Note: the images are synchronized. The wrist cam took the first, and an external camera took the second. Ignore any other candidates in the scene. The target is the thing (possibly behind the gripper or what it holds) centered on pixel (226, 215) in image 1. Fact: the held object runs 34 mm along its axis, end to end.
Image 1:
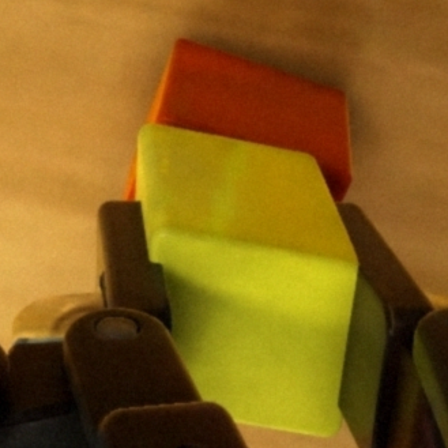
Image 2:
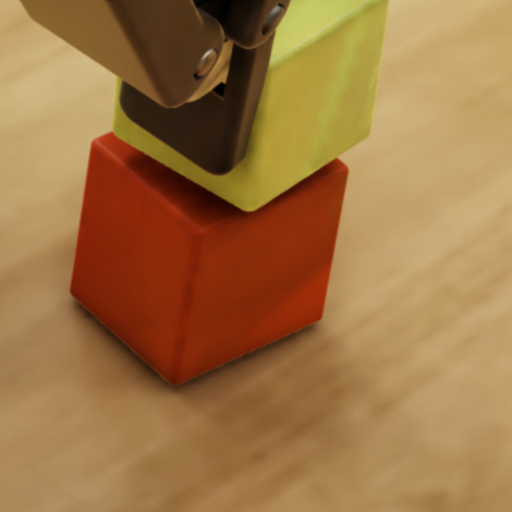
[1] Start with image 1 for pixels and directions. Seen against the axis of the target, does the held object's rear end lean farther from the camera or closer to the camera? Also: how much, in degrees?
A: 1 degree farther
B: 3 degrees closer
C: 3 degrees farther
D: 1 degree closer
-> B
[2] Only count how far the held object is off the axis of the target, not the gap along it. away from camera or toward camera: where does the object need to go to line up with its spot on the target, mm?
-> away from camera, 2.7 mm
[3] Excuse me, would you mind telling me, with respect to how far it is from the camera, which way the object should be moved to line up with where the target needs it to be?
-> Farther from the camera
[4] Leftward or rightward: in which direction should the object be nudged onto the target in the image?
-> Rightward
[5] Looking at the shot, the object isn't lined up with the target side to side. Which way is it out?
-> Left
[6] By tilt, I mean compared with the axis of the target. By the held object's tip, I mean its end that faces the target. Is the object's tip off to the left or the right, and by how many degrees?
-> The left, 10°
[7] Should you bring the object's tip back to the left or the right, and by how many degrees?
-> The right, 10°
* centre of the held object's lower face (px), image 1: (221, 216)
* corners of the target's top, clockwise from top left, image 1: (159, 110), (356, 177), (289, 312), (107, 249)
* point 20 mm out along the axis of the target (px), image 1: (218, 283)
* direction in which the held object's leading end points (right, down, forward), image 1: [0.02, -0.44, 0.90]
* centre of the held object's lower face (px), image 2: (242, 133)
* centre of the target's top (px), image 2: (221, 152)
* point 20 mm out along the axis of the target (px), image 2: (238, 53)
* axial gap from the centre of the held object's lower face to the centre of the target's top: 5.0 mm
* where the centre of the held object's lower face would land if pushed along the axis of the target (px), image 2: (238, 157)
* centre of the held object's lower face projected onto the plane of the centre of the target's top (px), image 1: (223, 200)
